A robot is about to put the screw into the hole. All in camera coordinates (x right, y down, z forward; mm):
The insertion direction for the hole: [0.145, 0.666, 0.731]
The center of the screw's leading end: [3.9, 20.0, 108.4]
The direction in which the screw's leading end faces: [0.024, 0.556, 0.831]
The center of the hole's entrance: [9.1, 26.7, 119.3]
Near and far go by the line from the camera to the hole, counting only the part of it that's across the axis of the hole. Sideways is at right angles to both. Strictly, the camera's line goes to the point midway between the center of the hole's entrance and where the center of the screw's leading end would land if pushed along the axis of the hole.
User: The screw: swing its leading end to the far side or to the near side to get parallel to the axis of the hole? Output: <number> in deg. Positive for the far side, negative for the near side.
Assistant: -9
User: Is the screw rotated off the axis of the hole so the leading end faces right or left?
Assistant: left
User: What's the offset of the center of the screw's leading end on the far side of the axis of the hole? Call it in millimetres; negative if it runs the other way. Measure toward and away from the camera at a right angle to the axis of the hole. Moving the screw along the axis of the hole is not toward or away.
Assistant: -2
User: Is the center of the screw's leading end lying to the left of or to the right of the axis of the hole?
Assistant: left
